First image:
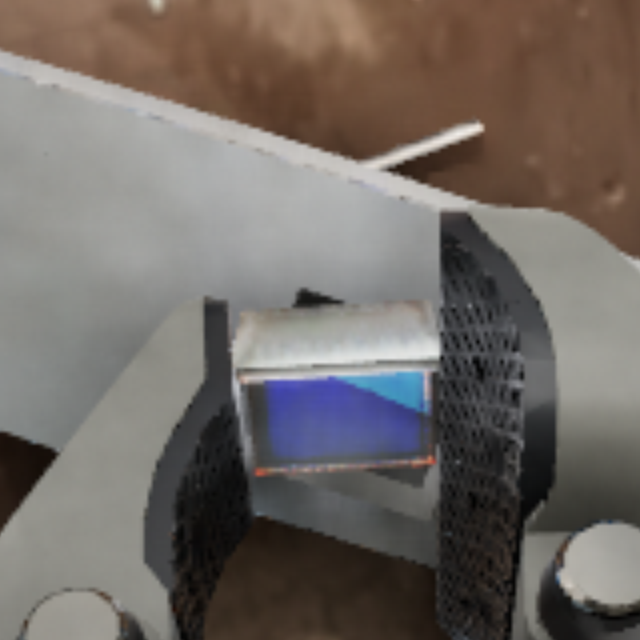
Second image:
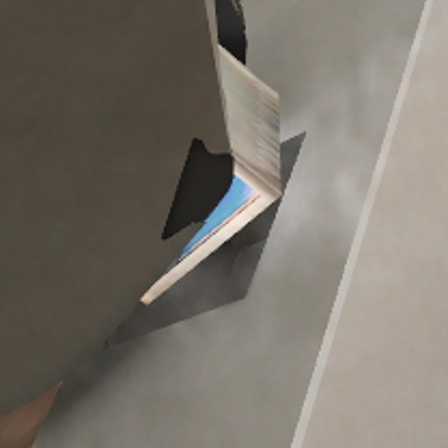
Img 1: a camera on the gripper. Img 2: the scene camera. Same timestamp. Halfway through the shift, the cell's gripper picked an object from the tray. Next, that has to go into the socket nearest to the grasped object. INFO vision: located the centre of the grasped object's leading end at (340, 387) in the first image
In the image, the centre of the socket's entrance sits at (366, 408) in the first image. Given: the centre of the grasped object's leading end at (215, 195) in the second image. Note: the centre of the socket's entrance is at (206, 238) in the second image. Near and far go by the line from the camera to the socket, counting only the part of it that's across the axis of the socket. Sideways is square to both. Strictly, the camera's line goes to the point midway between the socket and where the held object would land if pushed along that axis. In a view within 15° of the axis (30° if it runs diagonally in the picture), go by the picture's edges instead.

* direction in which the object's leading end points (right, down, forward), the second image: [0.66, 0.59, 0.47]
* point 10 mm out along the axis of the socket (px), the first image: (370, 433)
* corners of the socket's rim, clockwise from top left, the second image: (174, 191), (307, 130), (245, 297), (103, 349)
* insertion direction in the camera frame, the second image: [0.61, 0.61, 0.50]
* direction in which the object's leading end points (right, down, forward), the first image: [0.04, -0.30, 0.95]
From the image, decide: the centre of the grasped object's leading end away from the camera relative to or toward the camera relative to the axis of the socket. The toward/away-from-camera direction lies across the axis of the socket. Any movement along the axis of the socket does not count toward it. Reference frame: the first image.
toward
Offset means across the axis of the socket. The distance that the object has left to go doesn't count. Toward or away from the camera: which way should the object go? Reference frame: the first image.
Away from the camera
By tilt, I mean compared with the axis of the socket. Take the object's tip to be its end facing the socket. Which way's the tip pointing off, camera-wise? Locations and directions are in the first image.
Toward the camera.
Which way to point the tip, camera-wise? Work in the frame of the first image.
Away from the camera.
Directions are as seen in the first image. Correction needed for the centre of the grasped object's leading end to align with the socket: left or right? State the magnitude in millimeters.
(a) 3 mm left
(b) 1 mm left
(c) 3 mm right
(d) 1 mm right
c
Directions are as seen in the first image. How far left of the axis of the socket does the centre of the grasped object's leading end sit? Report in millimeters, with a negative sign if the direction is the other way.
3
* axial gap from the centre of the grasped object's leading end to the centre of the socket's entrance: 2 mm
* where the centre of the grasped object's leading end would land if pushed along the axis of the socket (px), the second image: (228, 207)
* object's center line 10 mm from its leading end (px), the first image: (341, 417)
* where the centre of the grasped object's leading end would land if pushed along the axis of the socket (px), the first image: (340, 382)
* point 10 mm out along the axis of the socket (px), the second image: (140, 181)
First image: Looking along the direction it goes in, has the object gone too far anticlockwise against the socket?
Yes
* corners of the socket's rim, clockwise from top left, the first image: (299, 287), (494, 351), (429, 521), (241, 462)
